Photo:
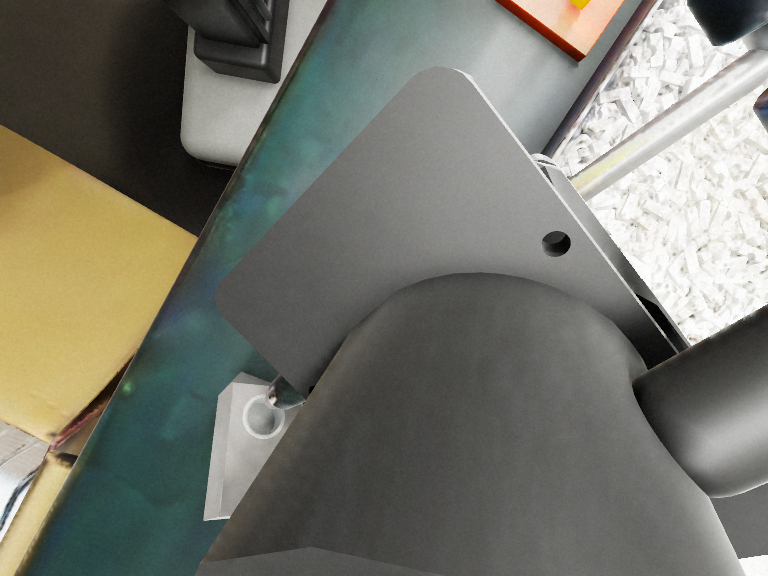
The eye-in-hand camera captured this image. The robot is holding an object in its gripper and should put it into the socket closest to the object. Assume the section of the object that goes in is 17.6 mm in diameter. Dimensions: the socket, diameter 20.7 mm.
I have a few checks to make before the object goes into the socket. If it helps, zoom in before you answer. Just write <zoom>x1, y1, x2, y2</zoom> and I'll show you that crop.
<zoom>230, 350, 330, 450</zoom>
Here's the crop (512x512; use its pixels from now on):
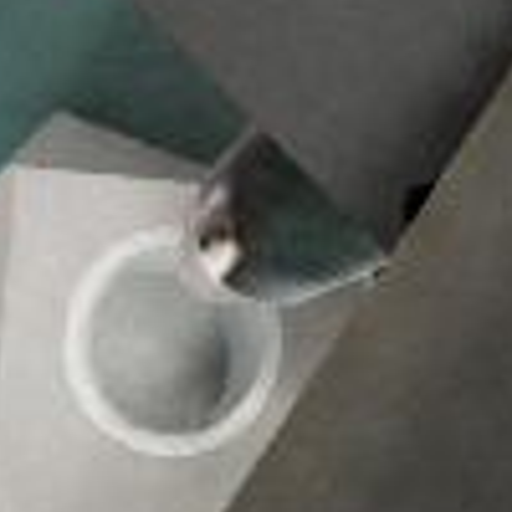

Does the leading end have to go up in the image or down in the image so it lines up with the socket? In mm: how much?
Down, 7.8 mm

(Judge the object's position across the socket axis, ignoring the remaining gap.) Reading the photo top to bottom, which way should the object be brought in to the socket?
Toward the bottom

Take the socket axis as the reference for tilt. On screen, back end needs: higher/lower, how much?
Lower, 9.4°

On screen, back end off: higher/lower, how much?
Higher, 9.4°

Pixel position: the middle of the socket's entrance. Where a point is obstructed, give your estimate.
(176, 338)

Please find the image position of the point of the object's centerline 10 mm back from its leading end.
(263, 228)

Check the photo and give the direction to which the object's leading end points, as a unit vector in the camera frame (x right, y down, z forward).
[-0.71, 0.53, 0.47]

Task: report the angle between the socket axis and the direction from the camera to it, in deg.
24.2°

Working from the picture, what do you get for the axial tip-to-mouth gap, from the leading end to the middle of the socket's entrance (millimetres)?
3.1 mm

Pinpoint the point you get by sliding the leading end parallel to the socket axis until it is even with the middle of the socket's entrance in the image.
(201, 271)

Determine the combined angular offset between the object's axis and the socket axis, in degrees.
13.8°
